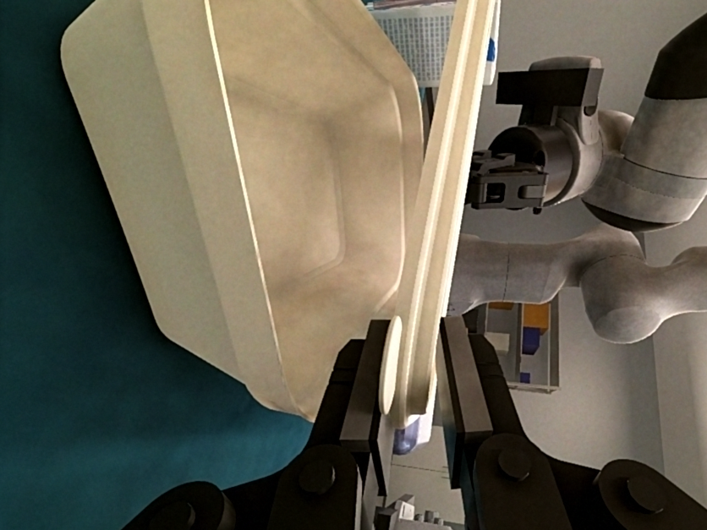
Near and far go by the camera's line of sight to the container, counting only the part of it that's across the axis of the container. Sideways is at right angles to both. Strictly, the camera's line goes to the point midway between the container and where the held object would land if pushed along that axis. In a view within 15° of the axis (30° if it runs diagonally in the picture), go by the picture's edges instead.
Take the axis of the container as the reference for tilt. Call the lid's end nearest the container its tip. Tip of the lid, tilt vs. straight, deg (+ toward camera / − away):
4°
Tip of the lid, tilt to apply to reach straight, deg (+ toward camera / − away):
-4°
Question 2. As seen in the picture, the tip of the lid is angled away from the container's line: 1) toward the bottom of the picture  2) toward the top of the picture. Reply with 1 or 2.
2
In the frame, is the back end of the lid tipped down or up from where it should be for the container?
down
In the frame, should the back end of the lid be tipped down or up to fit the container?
up
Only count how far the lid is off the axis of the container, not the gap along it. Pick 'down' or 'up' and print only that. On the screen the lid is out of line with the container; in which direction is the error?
up
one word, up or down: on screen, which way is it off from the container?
up
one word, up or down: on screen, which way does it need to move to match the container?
down
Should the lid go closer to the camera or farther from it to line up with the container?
Farther
